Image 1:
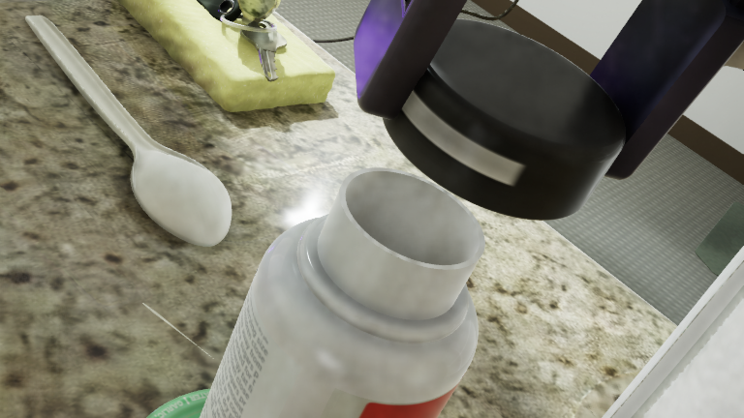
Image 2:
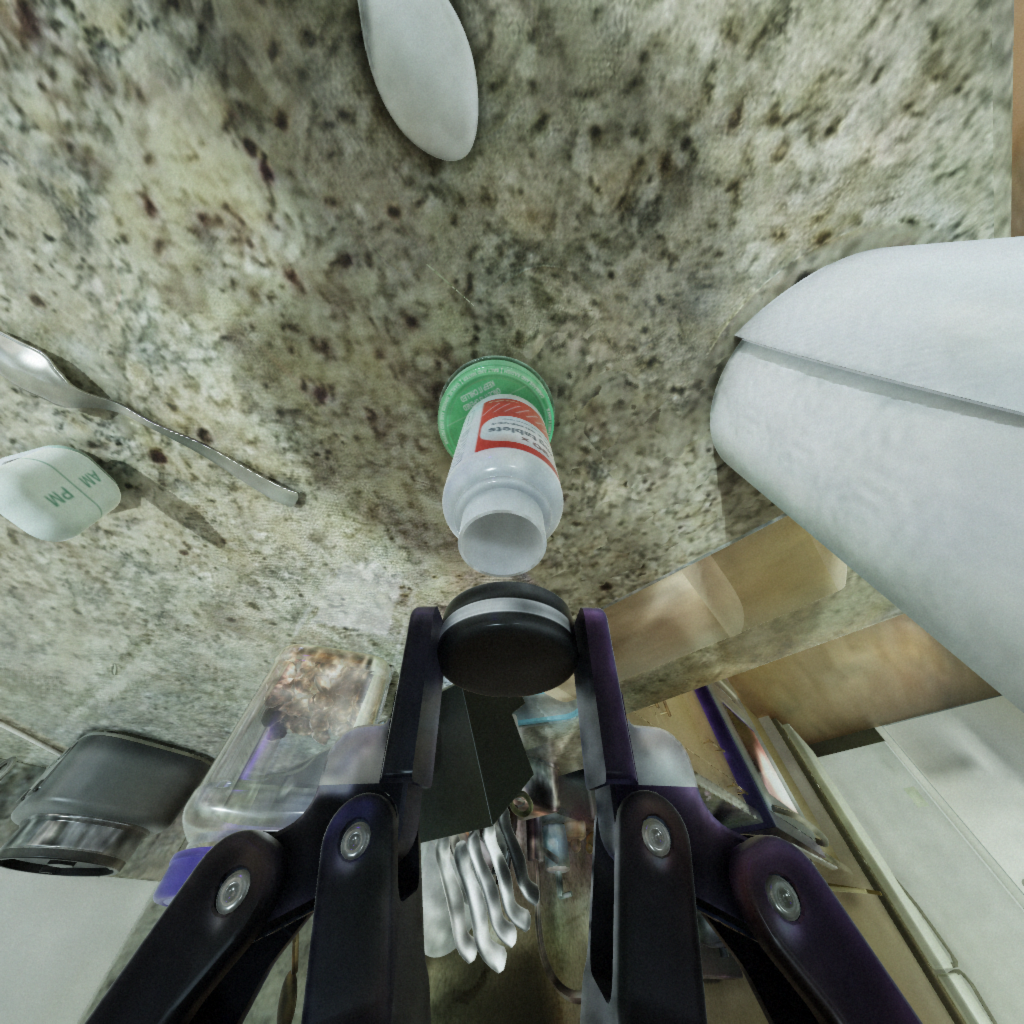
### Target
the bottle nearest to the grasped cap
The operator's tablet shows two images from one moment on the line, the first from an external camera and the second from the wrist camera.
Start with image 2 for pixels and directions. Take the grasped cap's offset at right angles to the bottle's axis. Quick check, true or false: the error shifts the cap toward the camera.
False

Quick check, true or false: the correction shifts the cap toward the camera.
True

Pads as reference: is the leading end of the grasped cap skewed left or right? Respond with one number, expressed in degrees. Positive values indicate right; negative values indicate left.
0.1

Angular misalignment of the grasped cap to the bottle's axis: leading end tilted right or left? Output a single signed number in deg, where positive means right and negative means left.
1.0

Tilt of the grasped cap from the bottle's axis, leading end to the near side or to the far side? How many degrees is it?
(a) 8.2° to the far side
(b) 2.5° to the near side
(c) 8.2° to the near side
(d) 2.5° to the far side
b

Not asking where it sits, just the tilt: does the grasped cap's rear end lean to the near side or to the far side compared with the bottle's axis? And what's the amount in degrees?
far side, 2.5°
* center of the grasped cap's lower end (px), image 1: (485, 145)
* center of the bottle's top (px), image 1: (413, 215)
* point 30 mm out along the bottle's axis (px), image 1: (477, 90)
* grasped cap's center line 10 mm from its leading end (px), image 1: (510, 99)
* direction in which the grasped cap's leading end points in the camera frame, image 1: [-0.35, 0.74, 0.57]
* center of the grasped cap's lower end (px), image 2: (507, 622)
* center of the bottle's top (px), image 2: (502, 546)
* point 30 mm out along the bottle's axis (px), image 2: (501, 616)
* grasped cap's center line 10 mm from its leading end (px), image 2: (507, 652)
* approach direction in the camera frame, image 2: [-0.02, -0.58, 0.82]
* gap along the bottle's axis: 25 mm
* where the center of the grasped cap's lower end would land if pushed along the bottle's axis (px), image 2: (507, 566)
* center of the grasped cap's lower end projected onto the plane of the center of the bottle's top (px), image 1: (429, 248)
